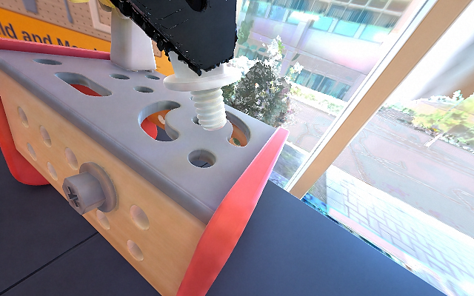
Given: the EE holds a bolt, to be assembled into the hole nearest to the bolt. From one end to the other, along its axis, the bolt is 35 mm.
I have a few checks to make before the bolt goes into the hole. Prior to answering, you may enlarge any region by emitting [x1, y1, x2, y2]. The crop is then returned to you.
[150, 40, 290, 180]
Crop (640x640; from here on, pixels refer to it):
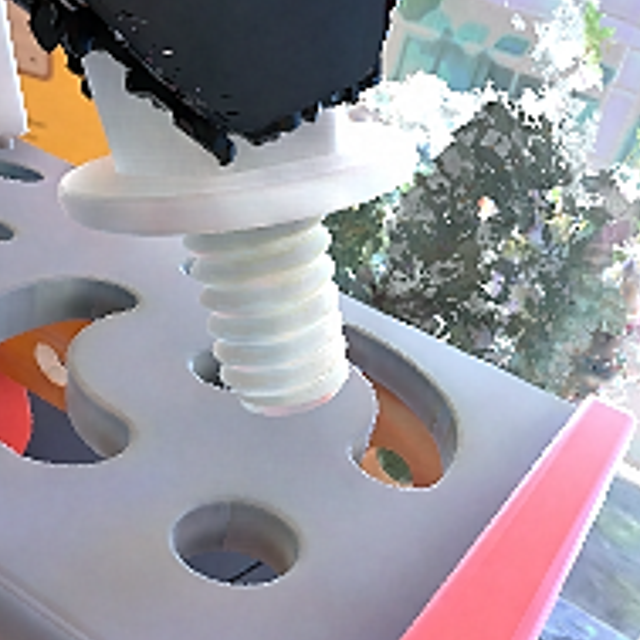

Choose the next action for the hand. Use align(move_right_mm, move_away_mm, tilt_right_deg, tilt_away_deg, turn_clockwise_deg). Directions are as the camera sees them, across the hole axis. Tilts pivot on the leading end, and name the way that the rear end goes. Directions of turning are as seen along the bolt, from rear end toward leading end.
align(-2.5, -7.7, 22, 3, 0)
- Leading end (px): [293, 389]
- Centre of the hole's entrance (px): [238, 538]
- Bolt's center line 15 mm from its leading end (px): [267, 265]
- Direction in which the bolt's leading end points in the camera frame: [0.08, 0.79, 0.61]
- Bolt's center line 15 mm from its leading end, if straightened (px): [322, 268]
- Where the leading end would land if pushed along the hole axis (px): [265, 507]
